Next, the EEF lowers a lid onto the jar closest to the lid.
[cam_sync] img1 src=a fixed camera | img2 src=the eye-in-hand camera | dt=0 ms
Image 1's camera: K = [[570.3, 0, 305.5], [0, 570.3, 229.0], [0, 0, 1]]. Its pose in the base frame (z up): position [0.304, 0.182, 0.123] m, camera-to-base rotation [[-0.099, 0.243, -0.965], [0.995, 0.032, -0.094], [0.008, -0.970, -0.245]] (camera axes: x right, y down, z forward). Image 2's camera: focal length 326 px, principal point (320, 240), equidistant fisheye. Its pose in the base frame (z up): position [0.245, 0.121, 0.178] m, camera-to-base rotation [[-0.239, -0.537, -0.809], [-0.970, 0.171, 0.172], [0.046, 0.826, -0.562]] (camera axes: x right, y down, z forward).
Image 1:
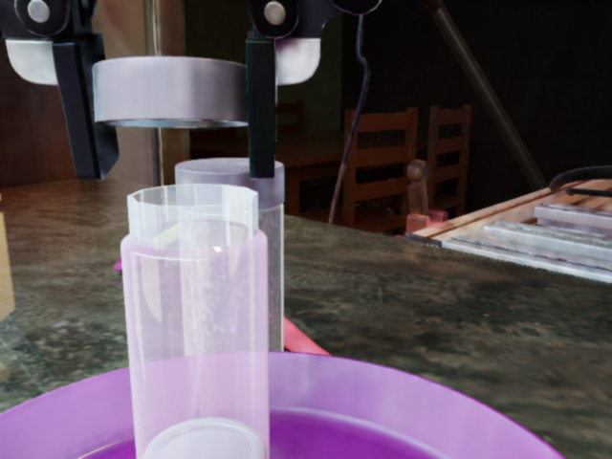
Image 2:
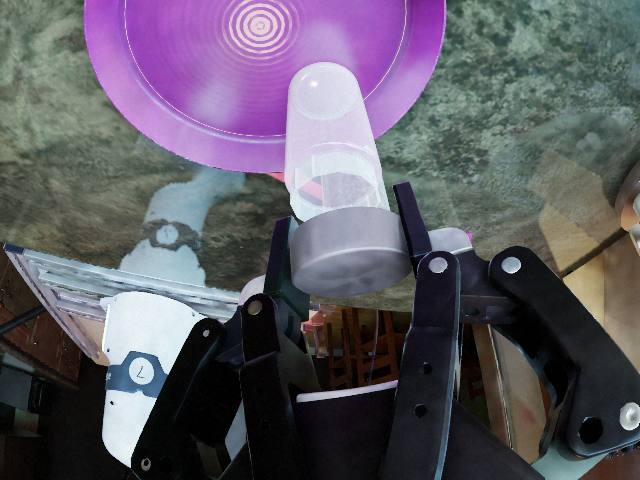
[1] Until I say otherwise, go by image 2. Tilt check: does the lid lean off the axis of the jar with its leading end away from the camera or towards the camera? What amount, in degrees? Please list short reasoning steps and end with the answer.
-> Leading end at (348, 239)
10 mm back along its center line: (352, 264)
If it were straight, that would be at (351, 263)
The difference has a component of 1.6 px away from the camera
At about 1.41 px/mm, that's 1.6 / 1.41 = 1.1 mm
Its tail end leans asin(1.1 / 10) = 6° that way, so its leading end points towards the camera
So: towards, 6°
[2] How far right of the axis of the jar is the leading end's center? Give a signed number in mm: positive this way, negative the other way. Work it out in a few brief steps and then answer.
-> Leading end at (348, 239), jar at (336, 202)
Gap along the axis ≈ 20.0 mm
Pushed straight on, it lands at (343, 198)
Its miss has a component of 7.8 px right
Scale that way ≈ 2.48 px/mm
Offset = 7.8 / 2.48 = 3.1 mm
So: 3.1
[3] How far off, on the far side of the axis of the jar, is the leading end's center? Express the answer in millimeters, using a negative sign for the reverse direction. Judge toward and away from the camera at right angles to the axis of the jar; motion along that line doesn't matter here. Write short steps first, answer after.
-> Image 2: leading end at (348, 239), jar at (336, 202)
Image 1: leading end at (177, 124), jar at (193, 194)
Let g be the gap along the axis, d the offset away from image 2's camera, and s the offset to the right in image 2
s ≈ 3.1 mm
In image 2 it looks 13.7 mm out along the axis: 0.76 g + 0.65 d - 0.01 s = 13.7
In image 1 it looks 19.6 mm out along the axis: 0.98 g + 0.17 d + 0.07 s = 19.6
Solving: g = 20.2 mm, d = -2.5 mm
So: -2.5
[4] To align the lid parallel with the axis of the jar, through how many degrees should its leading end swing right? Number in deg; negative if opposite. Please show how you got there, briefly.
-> Leading end at (348, 239)
10 mm back along its center line: (352, 264)
If it were straight, that would be at (351, 263)
The difference has a component of 1.1 px right
At about 2.87 px/mm, that's 1.1 / 2.87 = 0.4 mm
Its tail end leans asin(0.4 / 10) = 2° that way, so its leading end points left
So: 2
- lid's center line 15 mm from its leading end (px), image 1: (175, 68)
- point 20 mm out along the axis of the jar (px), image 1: (190, 124)
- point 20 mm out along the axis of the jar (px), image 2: (340, 243)
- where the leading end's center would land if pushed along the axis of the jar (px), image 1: (180, 195)
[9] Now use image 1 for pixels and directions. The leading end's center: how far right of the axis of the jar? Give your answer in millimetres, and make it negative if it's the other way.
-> -3.8
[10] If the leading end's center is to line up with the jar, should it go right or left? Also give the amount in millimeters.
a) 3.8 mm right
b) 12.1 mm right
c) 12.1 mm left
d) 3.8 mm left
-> a
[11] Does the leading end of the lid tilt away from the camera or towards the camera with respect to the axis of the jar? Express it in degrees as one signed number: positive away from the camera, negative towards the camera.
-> -7
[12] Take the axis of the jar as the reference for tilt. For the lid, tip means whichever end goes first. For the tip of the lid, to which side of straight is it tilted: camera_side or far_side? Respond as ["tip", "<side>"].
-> ["tip", "camera_side"]
